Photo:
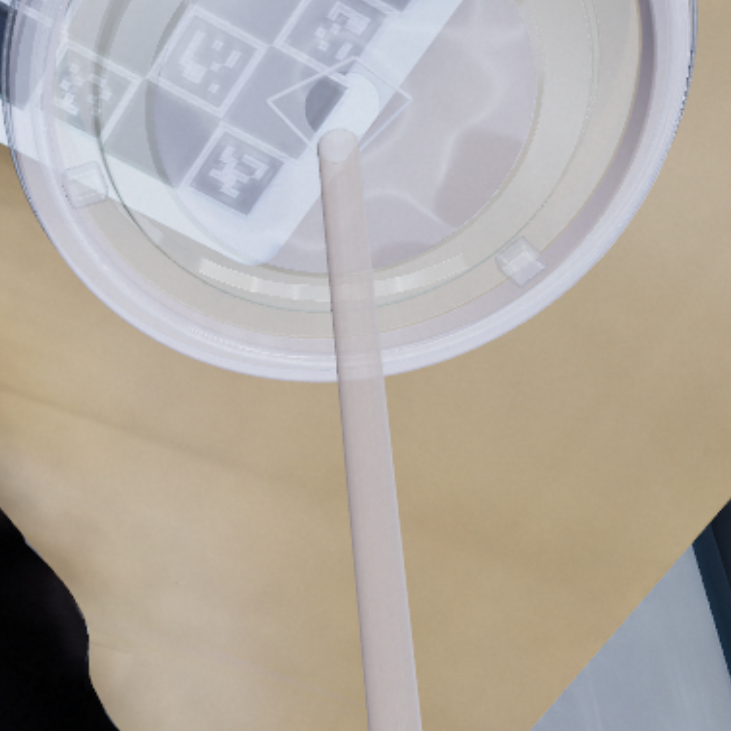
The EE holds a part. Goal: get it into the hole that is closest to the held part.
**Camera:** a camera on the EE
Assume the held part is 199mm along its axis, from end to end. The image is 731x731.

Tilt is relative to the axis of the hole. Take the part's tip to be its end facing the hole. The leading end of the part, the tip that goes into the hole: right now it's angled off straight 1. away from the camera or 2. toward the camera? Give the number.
2

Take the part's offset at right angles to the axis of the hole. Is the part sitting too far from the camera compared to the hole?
No

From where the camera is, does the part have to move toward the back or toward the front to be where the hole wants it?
back
